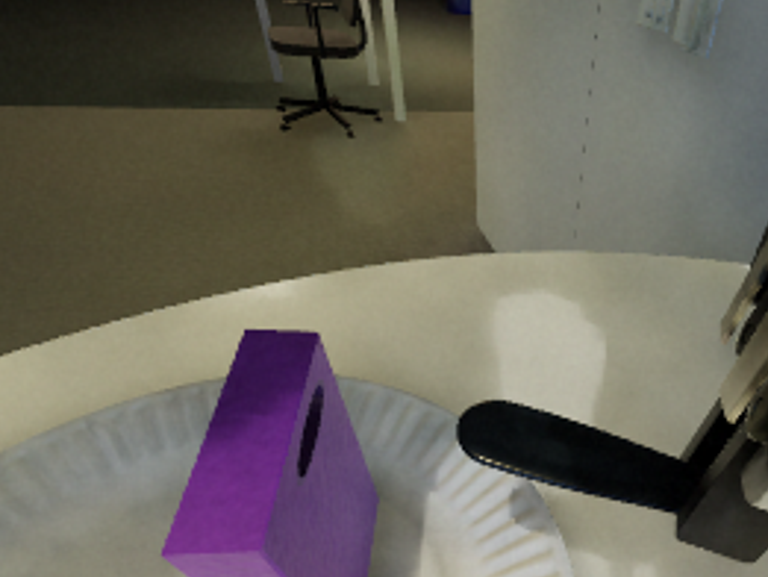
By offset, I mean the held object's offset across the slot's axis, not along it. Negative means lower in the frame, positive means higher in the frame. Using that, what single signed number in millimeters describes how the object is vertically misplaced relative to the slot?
+1.9 mm
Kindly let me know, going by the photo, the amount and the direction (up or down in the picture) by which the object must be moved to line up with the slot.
Down, 1.9 mm
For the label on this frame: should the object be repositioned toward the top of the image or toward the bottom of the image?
Bottom
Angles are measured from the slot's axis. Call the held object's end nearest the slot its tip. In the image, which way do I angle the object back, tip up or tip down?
Tip down
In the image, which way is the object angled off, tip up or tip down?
Tip up
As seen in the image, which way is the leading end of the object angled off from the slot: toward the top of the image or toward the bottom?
top
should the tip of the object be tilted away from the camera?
no
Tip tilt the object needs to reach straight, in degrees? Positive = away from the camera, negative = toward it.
-6°
